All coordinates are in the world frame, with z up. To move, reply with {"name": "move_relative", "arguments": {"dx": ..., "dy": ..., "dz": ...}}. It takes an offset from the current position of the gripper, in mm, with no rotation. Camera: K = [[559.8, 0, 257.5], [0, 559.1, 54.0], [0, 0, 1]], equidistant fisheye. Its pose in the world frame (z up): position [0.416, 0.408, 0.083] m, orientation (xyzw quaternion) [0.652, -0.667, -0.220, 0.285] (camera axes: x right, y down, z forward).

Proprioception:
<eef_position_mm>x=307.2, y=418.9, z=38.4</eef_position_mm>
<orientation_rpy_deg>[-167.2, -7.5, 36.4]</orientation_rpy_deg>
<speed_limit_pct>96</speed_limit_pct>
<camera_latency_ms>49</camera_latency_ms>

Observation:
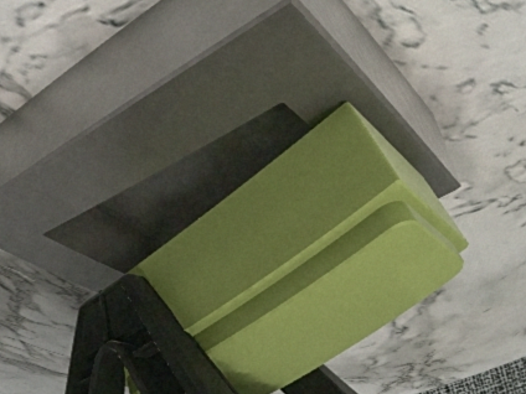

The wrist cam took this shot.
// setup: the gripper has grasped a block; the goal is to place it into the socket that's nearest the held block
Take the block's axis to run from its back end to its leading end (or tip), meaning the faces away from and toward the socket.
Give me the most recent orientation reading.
[-167.2, -7.5, 36.4]
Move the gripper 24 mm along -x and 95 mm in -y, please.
{"name": "move_relative", "arguments": {"dx": -24.0, "dy": -95.0, "dz": 0.0}}
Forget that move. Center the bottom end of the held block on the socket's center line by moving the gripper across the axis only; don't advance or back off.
{"name": "move_relative", "arguments": {"dx": -1.2, "dy": 11.4, "dz": 0.0}}
